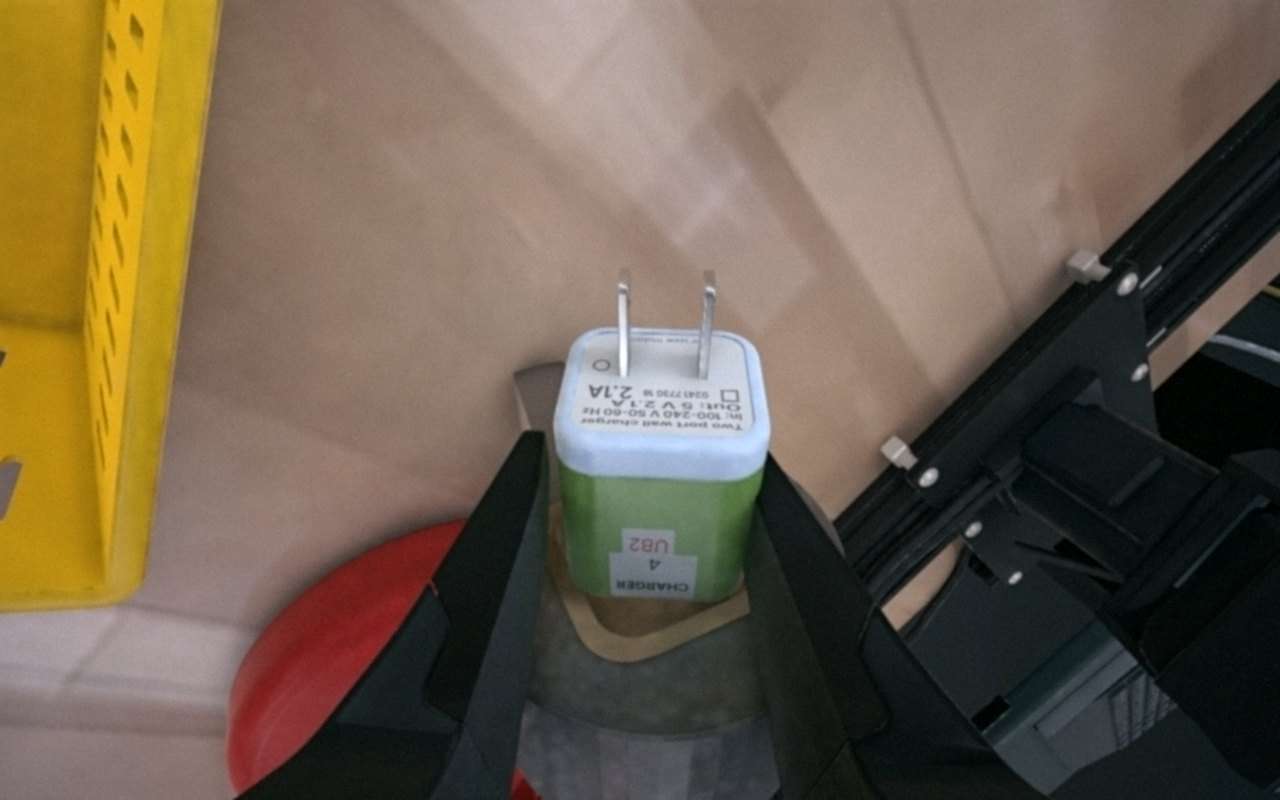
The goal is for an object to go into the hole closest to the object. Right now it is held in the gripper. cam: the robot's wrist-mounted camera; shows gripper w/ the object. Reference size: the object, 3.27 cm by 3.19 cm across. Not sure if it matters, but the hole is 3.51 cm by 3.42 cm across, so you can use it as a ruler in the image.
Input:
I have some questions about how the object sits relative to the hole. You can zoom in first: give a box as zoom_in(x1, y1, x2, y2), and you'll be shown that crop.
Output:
zoom_in(330, 120, 870, 660)
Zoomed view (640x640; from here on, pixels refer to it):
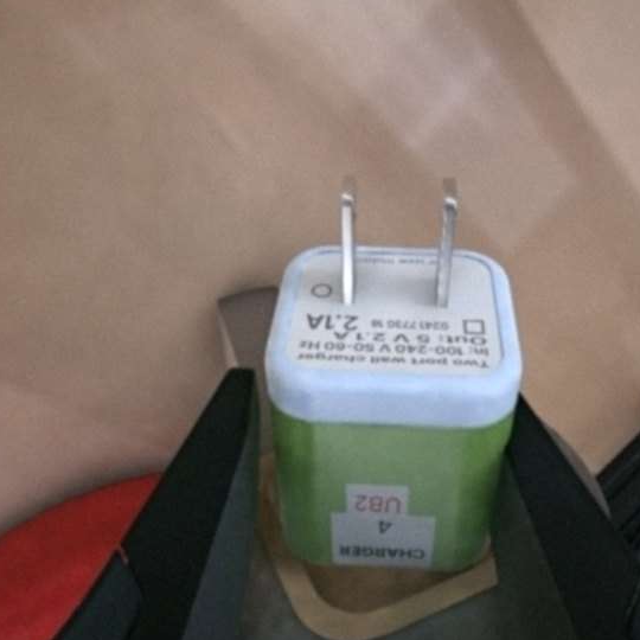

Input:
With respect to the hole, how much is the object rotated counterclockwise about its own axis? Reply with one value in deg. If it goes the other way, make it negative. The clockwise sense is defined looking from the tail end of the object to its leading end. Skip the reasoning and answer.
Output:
-29.1

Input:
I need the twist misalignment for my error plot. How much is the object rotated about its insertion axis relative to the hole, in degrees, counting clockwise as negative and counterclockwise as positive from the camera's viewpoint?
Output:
-29.1°

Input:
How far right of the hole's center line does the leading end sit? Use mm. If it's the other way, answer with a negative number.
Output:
+0.1

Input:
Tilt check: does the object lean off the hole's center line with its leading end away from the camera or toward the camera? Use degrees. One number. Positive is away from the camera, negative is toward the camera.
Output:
+2.3

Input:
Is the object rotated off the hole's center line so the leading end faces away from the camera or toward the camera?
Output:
Away

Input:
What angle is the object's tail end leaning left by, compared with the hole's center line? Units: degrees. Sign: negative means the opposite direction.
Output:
-0.5

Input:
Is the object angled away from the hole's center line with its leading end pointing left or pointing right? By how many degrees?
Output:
Left, 0.5°
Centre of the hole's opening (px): (386, 506)
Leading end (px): (387, 492)
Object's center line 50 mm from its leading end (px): (397, 238)
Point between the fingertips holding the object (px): (390, 412)
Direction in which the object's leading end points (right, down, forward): [-0.01, 0.78, 0.63]
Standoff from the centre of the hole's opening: 3.6 mm
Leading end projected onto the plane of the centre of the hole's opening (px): (387, 506)
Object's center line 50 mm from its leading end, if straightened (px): (393, 230)
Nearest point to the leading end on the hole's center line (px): (387, 492)
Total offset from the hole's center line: 0.1 mm
